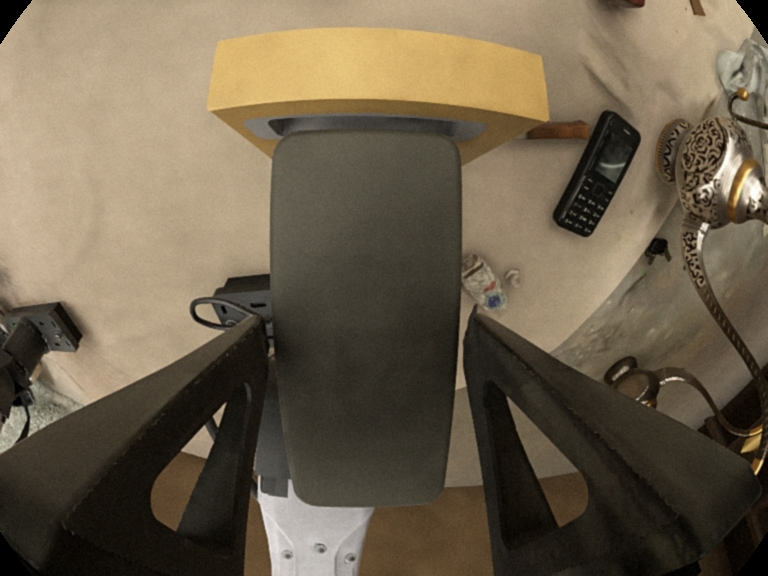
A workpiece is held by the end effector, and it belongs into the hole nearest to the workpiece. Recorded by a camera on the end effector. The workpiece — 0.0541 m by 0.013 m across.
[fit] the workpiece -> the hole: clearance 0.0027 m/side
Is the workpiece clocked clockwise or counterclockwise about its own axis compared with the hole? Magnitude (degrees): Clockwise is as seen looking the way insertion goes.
1° counterclockwise
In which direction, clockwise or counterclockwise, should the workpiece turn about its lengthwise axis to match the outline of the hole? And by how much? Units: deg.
1° clockwise
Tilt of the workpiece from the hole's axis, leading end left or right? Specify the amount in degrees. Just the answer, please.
0°
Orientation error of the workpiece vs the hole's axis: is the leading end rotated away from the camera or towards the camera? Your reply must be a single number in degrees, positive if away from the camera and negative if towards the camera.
+4
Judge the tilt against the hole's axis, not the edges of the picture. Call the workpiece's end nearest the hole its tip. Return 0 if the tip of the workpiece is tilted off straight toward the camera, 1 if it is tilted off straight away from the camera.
1
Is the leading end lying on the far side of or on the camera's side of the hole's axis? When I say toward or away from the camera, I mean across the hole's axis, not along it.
Camera's side
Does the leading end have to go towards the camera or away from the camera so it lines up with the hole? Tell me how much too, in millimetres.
5 mm away
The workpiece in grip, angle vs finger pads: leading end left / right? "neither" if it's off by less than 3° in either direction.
neither
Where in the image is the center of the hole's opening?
[366, 125]
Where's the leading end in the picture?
[367, 133]
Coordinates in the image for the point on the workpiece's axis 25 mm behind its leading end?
[366, 215]
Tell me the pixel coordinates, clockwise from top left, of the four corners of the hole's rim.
[264, 120], [468, 123], [450, 139], [279, 136]
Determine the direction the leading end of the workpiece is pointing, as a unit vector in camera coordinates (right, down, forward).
[0.00, -0.99, -0.11]
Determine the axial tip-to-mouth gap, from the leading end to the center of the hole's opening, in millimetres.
4
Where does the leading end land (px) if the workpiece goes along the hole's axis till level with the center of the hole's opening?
[367, 121]
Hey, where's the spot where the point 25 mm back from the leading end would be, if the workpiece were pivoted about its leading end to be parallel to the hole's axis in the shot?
[366, 216]
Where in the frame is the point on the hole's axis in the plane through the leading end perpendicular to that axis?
[365, 138]
